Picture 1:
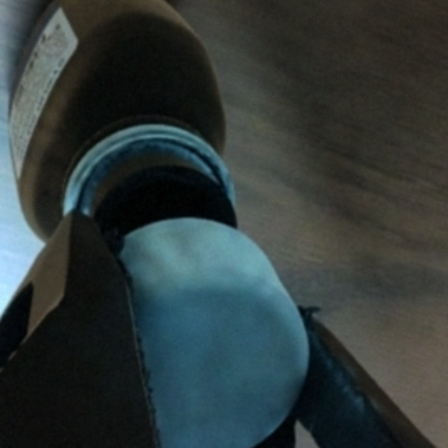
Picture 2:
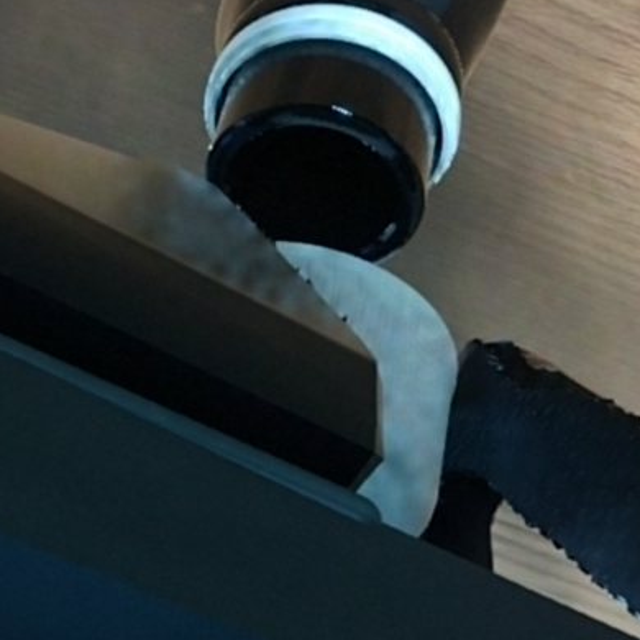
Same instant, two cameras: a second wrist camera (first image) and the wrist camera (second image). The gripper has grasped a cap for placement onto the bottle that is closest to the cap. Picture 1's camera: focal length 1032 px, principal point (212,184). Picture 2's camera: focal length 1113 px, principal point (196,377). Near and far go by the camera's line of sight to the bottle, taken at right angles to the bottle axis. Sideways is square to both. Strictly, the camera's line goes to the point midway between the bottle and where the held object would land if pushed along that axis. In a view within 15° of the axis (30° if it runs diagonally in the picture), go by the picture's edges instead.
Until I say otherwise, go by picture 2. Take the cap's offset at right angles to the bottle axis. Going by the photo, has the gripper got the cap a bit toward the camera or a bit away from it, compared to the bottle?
A bit toward the camera, 1.9 mm.

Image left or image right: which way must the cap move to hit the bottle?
Image left

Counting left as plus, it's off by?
-2.1 mm

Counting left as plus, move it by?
2.1 mm
